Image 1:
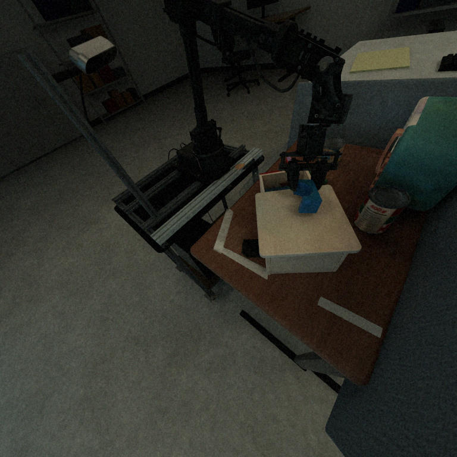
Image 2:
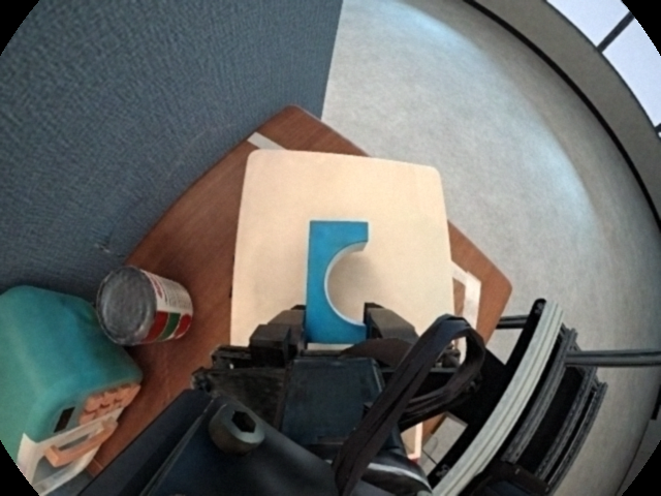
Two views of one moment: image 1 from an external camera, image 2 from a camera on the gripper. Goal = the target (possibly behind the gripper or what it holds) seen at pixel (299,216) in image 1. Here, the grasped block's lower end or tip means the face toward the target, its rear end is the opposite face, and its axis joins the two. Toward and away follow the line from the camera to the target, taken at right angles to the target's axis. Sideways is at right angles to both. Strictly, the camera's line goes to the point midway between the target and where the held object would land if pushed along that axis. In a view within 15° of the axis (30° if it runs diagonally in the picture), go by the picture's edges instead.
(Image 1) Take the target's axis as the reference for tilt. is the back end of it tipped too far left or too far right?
right
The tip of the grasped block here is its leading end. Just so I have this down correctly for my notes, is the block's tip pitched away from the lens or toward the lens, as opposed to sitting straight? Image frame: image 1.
Toward
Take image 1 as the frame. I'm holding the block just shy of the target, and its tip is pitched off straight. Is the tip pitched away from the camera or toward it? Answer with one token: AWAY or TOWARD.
TOWARD
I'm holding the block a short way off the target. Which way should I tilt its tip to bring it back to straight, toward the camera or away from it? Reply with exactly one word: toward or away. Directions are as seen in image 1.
away
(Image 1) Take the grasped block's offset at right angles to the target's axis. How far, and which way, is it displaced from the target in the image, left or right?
3 mm right
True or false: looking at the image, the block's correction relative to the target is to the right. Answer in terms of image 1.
False
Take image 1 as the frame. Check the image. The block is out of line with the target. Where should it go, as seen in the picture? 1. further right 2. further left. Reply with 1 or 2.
2
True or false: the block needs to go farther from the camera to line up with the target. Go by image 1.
False
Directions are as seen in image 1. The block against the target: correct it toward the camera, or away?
toward the camera
